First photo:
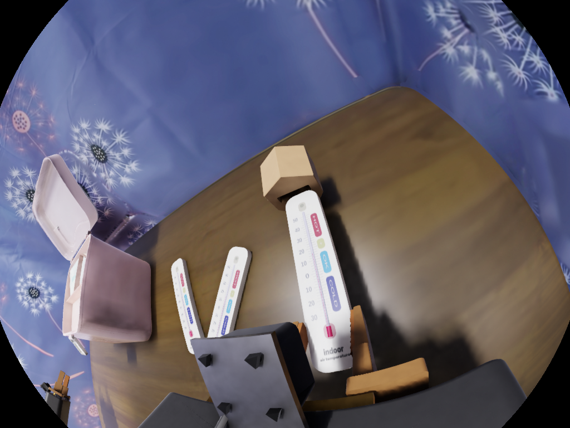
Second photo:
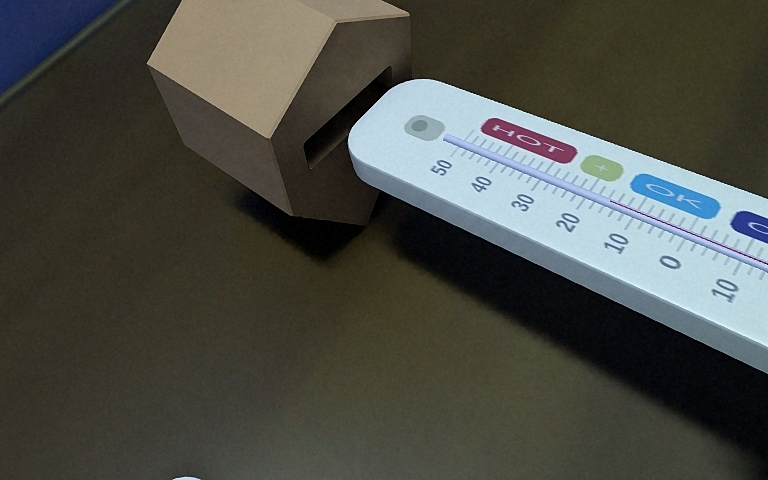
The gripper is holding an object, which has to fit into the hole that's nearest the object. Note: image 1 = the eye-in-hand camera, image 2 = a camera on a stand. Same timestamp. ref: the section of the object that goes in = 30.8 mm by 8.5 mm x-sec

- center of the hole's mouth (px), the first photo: (294, 194)
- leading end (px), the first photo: (300, 196)
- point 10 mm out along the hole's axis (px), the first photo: (296, 202)
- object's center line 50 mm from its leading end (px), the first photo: (312, 242)
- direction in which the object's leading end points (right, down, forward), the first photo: [-0.13, -0.76, 0.63]
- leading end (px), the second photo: (373, 119)
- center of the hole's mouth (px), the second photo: (350, 116)
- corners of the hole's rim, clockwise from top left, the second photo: (302, 144), (391, 63), (393, 92), (309, 171)
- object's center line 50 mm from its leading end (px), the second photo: (558, 195)
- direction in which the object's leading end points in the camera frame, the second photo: [-0.78, -0.41, 0.47]
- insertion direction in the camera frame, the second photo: [-0.78, -0.50, 0.39]
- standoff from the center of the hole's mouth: 2.9 mm
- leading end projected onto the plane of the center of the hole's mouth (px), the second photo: (364, 114)
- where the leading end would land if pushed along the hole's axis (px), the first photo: (300, 193)

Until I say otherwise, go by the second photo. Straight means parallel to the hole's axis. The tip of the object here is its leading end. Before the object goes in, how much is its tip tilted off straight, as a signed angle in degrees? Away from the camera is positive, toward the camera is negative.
+5°

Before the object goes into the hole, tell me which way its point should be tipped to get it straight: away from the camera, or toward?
Toward

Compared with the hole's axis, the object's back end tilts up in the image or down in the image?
up

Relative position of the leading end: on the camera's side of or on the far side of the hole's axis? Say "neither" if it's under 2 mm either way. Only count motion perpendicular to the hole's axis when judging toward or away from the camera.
far side

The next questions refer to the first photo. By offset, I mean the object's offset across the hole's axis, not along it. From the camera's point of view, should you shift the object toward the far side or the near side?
The near side
